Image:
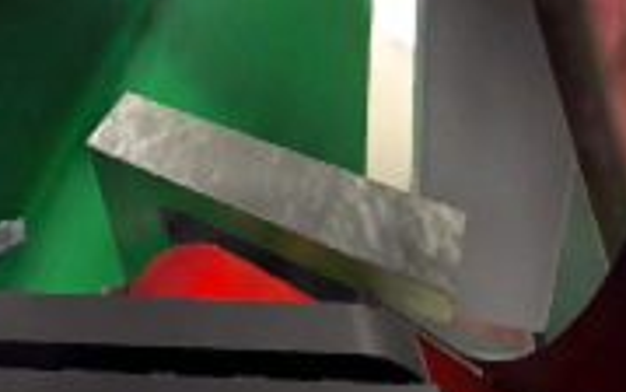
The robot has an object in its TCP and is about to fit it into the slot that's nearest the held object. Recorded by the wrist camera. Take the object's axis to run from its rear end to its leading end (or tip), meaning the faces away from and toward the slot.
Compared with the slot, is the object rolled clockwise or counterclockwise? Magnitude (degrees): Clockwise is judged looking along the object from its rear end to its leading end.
Clockwise, 8°
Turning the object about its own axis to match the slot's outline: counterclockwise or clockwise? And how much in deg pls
Counterclockwise, 8°
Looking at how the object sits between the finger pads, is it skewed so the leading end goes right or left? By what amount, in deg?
Can't tell exactly from this view: somewhere between 18° right and 85° right. A closer look or another angle would help.
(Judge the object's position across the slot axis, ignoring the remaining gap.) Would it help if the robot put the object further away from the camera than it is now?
Yes
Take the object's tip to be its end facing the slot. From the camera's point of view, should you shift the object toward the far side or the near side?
The far side
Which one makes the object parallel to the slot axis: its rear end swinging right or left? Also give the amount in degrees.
Right, 1°
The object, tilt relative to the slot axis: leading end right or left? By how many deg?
Right, 1°
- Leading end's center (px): [273, 287]
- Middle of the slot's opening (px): [256, 263]
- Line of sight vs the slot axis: 64°
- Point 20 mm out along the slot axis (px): [221, 342]
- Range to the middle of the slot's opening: 18.6 cm
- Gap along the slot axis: 8.6 mm
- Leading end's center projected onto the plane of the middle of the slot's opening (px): [287, 253]
